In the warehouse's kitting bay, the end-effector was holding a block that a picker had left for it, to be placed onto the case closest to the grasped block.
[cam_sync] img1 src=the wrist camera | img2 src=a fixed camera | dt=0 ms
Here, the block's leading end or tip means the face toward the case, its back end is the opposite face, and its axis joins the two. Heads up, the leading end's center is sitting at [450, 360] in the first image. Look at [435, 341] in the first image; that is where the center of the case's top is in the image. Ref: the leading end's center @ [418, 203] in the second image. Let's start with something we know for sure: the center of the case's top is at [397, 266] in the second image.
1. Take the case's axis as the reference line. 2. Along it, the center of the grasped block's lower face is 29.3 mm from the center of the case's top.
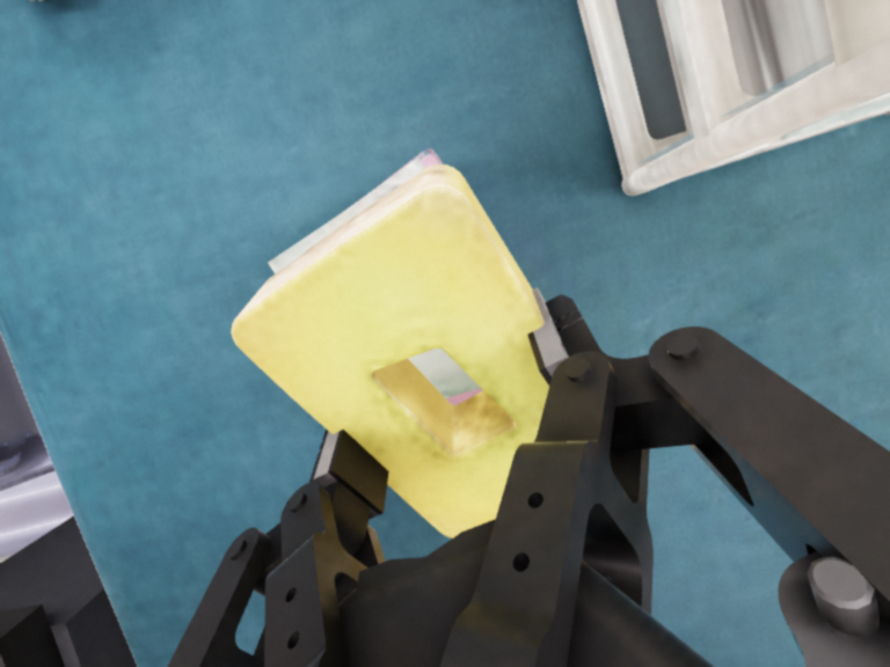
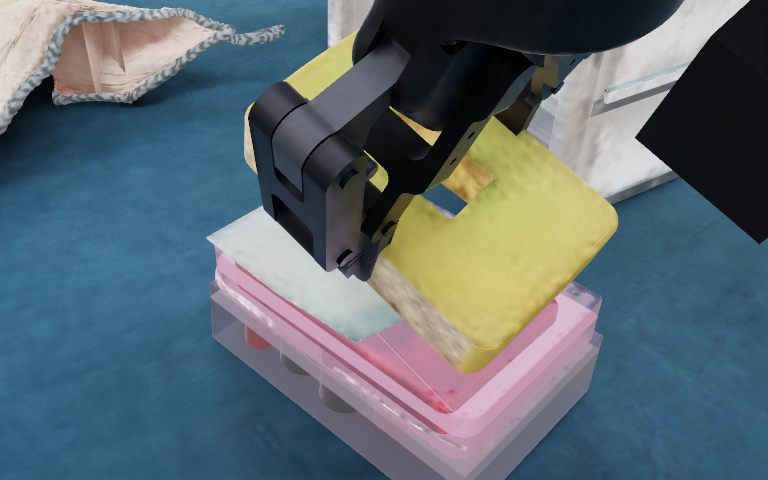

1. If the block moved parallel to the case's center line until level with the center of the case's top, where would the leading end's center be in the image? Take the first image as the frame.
[450, 345]
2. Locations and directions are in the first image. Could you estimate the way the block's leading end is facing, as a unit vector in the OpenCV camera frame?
[0.00, -0.53, 0.85]
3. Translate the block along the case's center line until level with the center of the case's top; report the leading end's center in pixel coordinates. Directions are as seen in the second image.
[413, 267]
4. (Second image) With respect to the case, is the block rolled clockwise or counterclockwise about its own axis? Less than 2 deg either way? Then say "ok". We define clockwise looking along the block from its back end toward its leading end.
ok
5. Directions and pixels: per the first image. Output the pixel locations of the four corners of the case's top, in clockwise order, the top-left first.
[261, 263], [430, 144], [603, 416], [440, 514]
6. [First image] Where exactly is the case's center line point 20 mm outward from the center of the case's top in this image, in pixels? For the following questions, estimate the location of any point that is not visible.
[433, 351]
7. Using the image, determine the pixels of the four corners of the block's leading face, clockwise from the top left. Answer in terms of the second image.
[232, 154], [376, 52], [601, 251], [468, 385]
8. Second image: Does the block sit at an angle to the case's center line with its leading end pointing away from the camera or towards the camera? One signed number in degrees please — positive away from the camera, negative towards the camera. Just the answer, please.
22
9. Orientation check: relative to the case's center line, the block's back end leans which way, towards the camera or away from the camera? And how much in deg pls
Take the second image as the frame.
towards, 22 deg
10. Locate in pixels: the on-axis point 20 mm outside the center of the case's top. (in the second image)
[399, 224]
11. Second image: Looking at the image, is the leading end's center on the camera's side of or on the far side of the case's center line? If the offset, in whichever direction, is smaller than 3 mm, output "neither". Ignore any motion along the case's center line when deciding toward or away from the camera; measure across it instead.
neither
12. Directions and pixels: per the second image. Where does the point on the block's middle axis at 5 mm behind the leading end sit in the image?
[421, 196]
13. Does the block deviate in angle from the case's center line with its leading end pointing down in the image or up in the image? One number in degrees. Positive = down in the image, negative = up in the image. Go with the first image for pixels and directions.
-24
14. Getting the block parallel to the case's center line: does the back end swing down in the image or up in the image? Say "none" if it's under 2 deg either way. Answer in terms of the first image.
up
